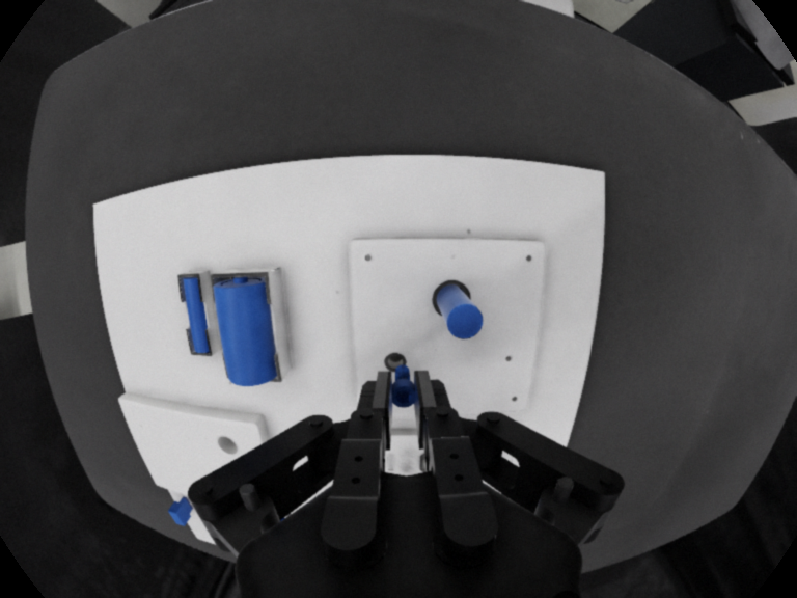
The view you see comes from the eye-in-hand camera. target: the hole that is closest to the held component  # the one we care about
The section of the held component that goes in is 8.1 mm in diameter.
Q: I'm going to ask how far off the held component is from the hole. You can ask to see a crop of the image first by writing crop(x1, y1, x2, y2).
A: crop(350, 310, 460, 420)
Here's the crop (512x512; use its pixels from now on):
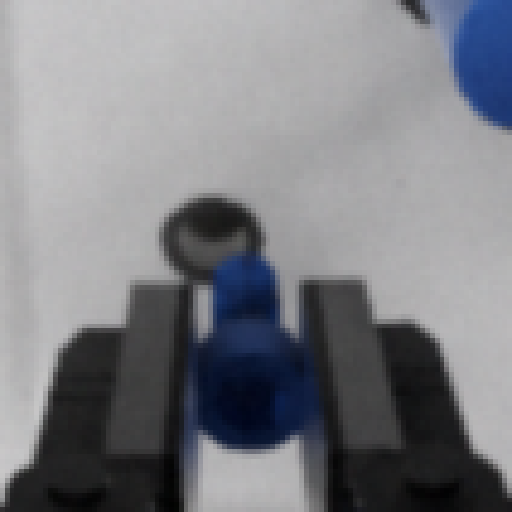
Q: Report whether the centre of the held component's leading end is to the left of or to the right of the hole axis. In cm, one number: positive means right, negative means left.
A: +0.41
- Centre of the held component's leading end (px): (245, 282)
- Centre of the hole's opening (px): (212, 242)
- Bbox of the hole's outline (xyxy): [177, 211, 247, 273]
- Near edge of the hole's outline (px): (213, 210)
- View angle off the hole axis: 25°
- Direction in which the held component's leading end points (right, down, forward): [0.00, -0.24, 0.97]
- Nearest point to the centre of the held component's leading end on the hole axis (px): (211, 268)
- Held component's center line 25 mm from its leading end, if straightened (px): (245, 385)
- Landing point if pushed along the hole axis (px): (244, 256)
